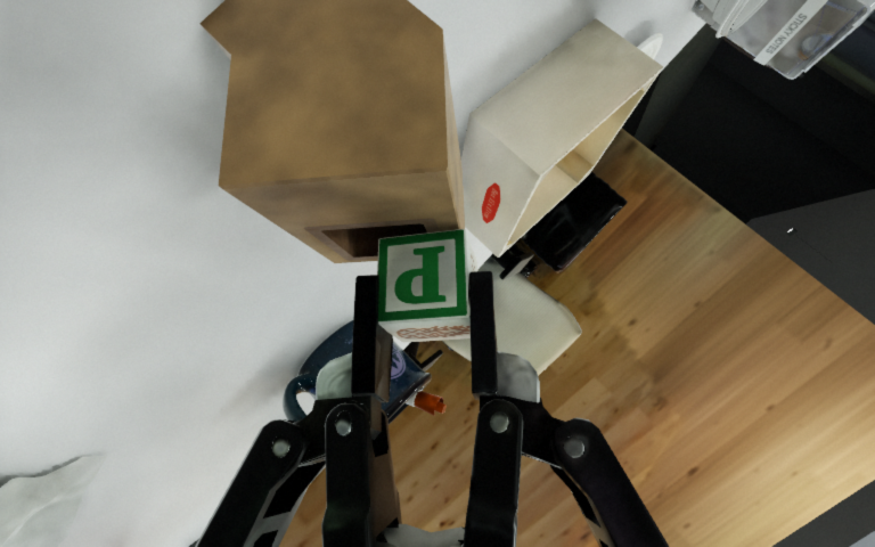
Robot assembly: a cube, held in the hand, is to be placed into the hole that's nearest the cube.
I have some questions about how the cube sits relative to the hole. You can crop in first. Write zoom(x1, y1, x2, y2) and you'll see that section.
zoom(280, 90, 630, 440)
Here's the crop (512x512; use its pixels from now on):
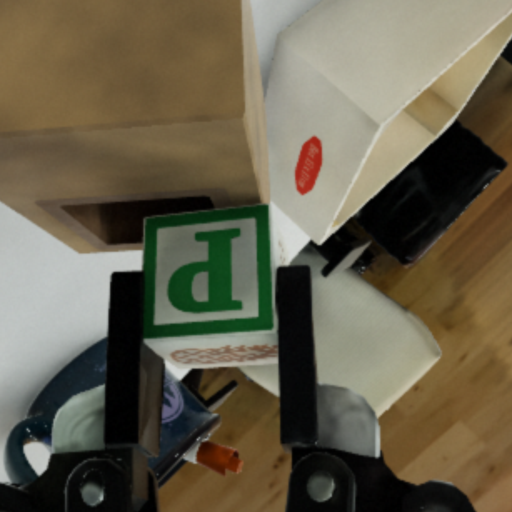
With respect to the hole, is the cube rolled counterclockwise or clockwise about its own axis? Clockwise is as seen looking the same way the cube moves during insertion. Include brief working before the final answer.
Across its leading end, its midline runs from (163, 241) to (280, 228)
Matched to the hole, that would run from (162, 238) to (281, 231)
So it's rolled about 6° counterclockwise
Answer: counterclockwise
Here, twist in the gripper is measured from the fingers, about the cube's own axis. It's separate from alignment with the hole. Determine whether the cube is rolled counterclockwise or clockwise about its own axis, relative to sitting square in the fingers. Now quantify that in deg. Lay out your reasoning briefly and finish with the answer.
Across its leading end, its midline runs from (163, 241) to (280, 228)
Square in the fingers, that would run from (162, 239) to (281, 231)
So it's rolled about 5° counterclockwise
Answer: counterclockwise, 5 deg
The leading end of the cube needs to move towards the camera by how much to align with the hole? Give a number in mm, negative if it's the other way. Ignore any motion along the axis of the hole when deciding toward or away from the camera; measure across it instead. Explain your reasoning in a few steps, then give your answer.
Leading end at (221, 235), hole at (151, 223)
Gap along the axis ≈ 2.7 mm
Pushed straight in, it lands at (220, 224)
Its miss has a component of 1.5 px farther from the camera
Scale that way ≈ 1.22 px/mm
Offset = 1.5 / 1.22 = 1.2 mm
Answer: 1.2
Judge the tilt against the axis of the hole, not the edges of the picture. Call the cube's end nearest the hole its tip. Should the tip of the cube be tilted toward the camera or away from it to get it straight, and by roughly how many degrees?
Toward the camera, 8°
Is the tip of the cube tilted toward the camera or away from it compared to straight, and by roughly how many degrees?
Away from the camera, 8°
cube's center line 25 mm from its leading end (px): (221, 334)
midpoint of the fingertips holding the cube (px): (216, 278)
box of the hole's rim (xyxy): [58, 195, 228, 245]
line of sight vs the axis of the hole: 73 deg
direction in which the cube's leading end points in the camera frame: [-0.01, -0.93, 0.37]
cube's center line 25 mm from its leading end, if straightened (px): (223, 337)
